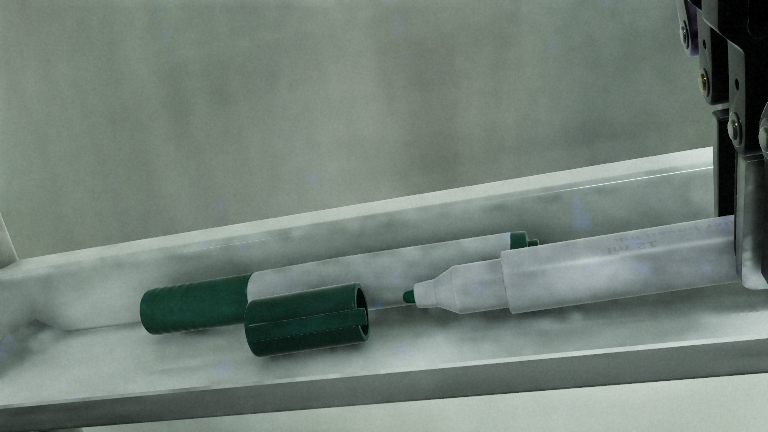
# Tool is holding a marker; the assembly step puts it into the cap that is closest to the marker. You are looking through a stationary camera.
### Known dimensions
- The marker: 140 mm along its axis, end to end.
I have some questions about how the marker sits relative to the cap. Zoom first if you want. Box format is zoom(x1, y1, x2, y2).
zoom(300, 220, 490, 410)
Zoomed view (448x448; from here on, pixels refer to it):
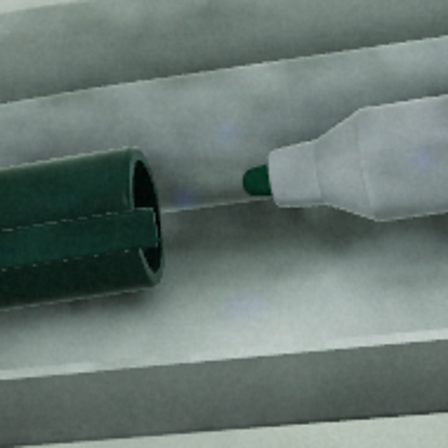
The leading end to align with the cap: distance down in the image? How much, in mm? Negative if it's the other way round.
2
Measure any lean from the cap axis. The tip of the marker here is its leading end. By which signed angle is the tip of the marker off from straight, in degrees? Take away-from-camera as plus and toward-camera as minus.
+5°
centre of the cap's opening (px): [147, 216]
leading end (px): [243, 183]
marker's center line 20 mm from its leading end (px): [403, 159]
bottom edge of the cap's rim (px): [156, 272]
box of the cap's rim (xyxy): [132, 159, 161, 272]
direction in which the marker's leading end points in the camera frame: [-0.95, 0.18, 0.25]
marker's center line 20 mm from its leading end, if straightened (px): [404, 158]
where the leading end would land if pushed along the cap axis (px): [147, 199]
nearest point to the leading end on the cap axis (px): [244, 200]
